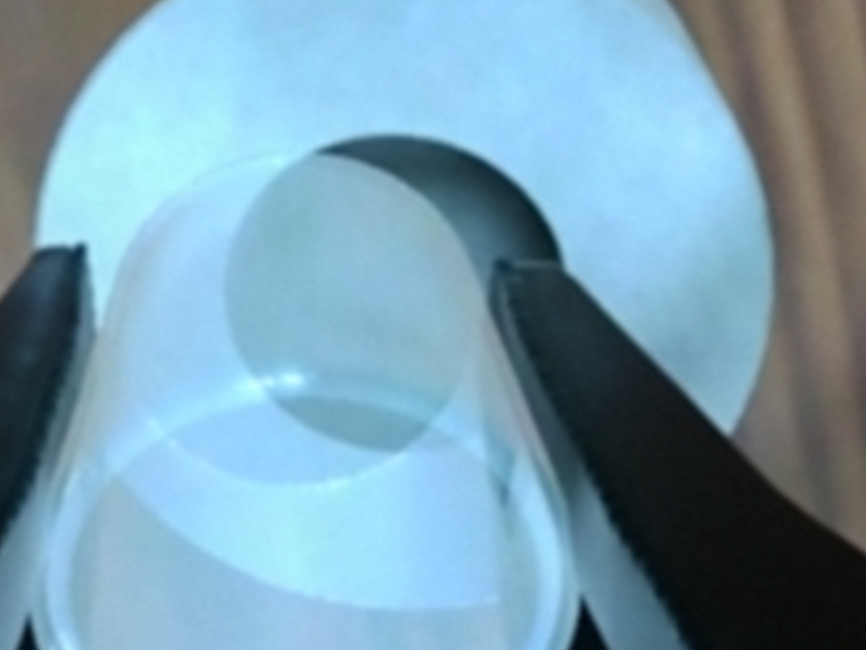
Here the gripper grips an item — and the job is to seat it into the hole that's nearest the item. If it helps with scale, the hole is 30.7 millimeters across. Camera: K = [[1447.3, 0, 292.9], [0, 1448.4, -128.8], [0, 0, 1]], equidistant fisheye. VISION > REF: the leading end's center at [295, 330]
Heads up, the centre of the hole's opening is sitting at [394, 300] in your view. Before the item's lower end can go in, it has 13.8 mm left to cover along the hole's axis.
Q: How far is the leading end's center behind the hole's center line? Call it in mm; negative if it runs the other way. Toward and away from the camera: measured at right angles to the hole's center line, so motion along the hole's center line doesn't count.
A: -0.5
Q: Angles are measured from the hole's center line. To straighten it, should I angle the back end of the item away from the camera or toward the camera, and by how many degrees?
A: Away from the camera, 4 degrees
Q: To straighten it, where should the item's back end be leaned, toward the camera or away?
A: It should be leaned away from the camera.
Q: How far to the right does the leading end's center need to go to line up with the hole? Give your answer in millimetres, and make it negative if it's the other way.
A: 7.1
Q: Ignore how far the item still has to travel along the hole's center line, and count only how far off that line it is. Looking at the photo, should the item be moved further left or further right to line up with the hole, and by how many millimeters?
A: Further right, 7.1 mm
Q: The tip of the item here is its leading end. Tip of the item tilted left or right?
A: Left
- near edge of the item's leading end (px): [349, 158]
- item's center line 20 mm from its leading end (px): [299, 440]
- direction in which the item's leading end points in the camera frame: [-0.01, -0.07, 1.00]
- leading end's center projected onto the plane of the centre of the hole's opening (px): [320, 270]
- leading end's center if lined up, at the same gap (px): [378, 363]
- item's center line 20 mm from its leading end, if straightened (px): [248, 442]
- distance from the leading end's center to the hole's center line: 7.1 mm
